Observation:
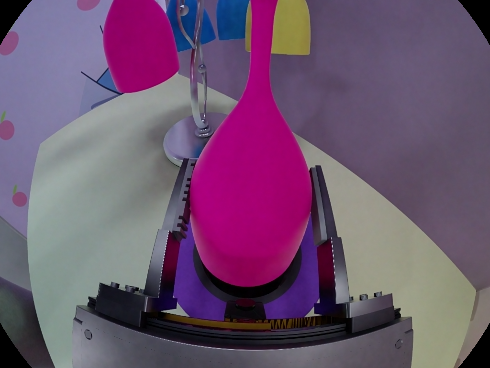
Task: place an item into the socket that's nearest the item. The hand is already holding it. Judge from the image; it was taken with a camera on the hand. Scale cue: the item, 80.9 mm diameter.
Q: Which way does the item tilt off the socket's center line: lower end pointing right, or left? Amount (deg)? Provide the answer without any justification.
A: 0°

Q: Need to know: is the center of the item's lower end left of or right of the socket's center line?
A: Left

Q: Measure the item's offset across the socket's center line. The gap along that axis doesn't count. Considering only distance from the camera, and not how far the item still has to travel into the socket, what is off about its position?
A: It is too far from the camera

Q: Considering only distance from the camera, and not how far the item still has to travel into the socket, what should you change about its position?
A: Move it closer to the camera

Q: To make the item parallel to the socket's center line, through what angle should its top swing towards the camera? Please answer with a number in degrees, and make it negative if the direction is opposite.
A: 7
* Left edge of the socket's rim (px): (201, 246)
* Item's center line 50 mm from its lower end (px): (250, 199)
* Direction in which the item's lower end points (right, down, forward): [-0.03, 0.72, 0.69]
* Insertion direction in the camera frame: [-0.02, 0.63, 0.77]

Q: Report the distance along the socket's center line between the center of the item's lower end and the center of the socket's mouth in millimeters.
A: Hard to tell at this size: about 5 to 24 mm. A closer look would help.
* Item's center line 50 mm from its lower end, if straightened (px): (248, 207)
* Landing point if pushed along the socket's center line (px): (246, 246)
